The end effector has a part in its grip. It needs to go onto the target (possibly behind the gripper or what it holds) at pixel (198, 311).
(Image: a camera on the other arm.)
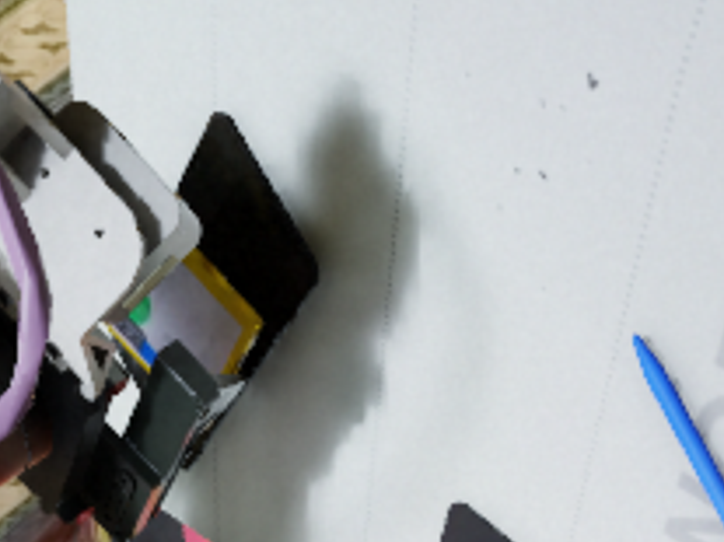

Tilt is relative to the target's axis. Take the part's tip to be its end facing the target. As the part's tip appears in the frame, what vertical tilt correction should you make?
Tip tilted down

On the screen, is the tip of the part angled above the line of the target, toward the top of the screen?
Yes

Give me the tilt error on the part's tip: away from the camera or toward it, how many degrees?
Away from the camera, 2°
